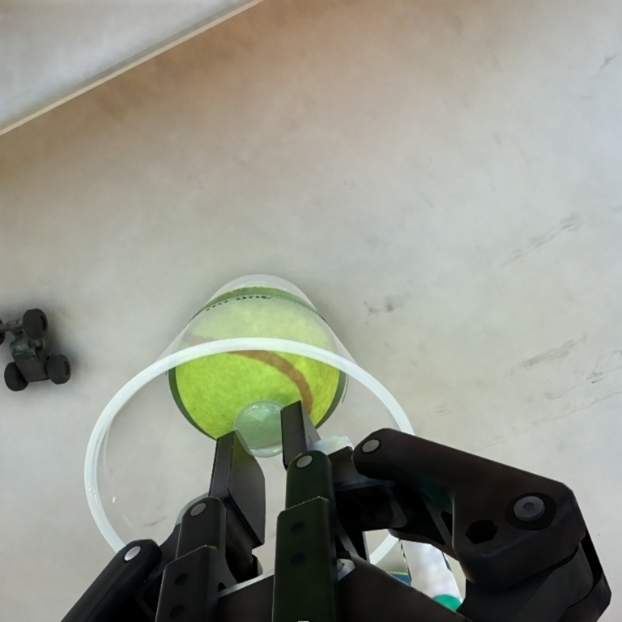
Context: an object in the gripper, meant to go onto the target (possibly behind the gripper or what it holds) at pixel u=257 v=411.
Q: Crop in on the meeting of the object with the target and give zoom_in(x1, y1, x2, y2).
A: zoom_in(210, 330, 330, 450)
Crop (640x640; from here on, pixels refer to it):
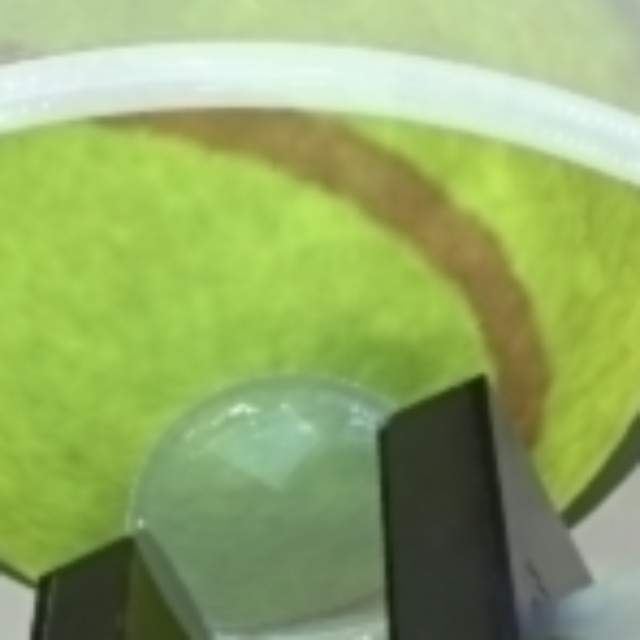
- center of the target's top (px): x=254, y=434
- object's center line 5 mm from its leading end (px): x=292, y=542
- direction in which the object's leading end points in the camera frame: [-0.07, -0.28, 0.96]
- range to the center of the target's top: 20.7 cm
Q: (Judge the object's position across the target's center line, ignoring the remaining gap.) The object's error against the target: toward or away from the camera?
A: Away
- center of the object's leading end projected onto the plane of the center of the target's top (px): x=293, y=456
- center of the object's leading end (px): x=293, y=505
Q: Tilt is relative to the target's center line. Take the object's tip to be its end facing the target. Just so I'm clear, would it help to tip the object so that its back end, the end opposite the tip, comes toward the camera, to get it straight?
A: No
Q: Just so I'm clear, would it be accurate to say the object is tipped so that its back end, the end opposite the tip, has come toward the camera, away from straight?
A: Yes
